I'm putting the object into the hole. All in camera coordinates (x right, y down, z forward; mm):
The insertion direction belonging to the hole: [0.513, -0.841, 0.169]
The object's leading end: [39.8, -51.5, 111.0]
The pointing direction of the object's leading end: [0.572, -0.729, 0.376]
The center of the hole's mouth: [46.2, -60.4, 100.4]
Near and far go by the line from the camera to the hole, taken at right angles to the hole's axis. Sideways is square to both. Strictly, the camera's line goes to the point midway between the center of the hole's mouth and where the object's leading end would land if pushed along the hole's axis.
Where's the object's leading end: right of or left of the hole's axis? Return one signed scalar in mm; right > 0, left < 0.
-1.9
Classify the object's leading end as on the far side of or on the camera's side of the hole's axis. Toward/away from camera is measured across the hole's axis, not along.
Far side
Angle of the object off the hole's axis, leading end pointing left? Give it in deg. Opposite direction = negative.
-5.2
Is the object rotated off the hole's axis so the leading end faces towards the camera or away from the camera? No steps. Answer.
Away
